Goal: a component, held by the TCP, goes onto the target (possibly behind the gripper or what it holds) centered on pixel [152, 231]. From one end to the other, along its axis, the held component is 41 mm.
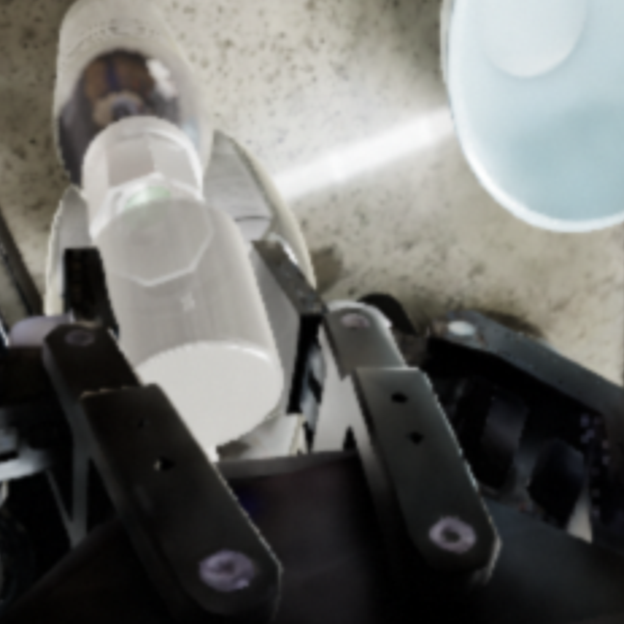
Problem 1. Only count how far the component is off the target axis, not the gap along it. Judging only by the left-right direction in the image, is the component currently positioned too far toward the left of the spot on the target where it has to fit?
No
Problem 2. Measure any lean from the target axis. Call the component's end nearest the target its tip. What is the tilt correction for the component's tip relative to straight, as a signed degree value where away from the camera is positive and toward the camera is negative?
+13°
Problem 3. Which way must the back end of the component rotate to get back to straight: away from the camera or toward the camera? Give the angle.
Toward the camera, 13°
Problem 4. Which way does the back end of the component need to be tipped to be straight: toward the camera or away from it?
The back end needs to be tipped toward the camera.
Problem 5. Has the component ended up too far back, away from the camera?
Yes
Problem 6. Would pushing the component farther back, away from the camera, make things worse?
Yes
